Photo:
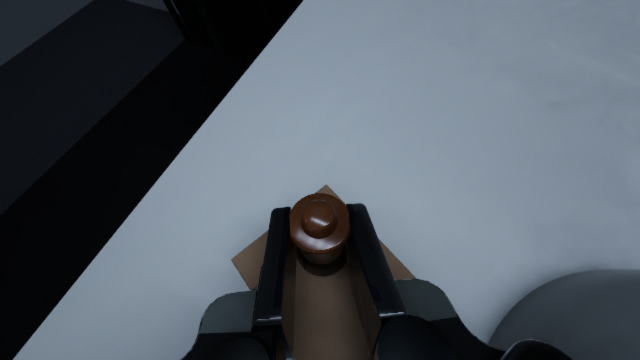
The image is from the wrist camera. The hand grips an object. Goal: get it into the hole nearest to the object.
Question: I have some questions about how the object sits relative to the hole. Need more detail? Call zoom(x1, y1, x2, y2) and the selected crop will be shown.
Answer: zoom(270, 180, 390, 300)
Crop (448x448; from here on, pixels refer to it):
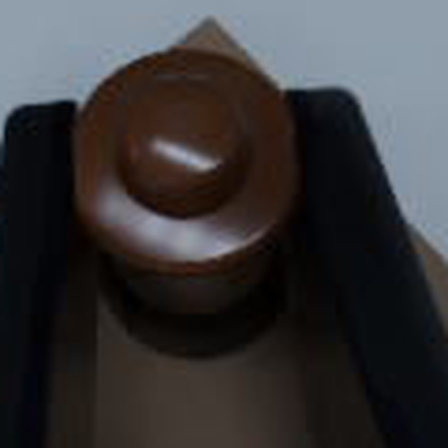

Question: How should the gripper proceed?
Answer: Swing the object's tail end 3.0° down in the image, pivoting on its bottom. Shift the object 1.9 mm down in the image. Then guide it straight in.

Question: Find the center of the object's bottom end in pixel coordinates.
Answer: [191, 231]

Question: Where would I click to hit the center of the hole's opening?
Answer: [196, 253]

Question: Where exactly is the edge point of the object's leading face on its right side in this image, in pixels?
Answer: [273, 231]

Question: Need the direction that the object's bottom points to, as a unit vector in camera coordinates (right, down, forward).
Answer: [0.03, 0.49, 0.87]

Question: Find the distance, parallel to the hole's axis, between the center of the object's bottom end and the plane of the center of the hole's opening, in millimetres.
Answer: Can't tell exactly when looking along the axis: probably 0 to 8 mm. A side view would help.

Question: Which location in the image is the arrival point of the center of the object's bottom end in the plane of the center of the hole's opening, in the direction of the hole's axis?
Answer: [192, 235]
